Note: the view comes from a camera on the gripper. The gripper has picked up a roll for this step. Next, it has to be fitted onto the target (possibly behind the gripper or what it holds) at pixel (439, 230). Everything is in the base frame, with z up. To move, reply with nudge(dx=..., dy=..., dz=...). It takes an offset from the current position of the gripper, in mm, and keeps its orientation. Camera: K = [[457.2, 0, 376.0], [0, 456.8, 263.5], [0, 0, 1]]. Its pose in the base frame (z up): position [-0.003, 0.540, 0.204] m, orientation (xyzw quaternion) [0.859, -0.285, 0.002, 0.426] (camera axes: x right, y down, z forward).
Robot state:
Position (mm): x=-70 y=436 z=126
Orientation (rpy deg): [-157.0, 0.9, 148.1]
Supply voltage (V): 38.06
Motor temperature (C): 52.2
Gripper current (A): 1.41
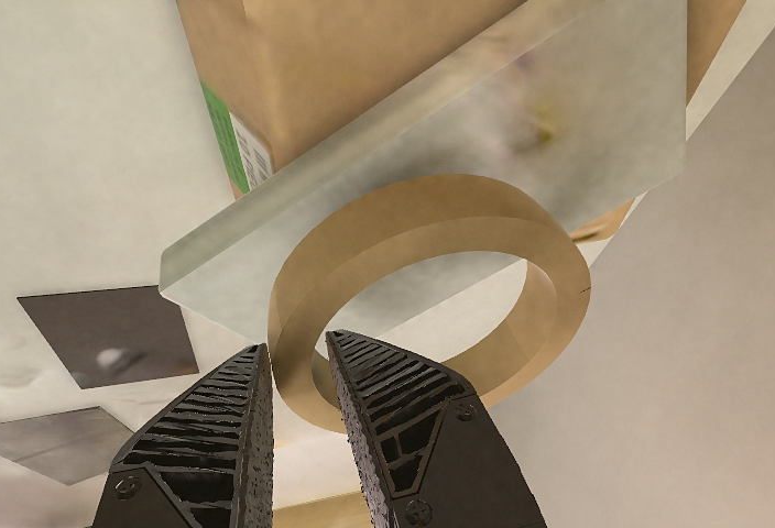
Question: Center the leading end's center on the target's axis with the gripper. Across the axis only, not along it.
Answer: nudge(dx=16, dy=-4, dz=0)
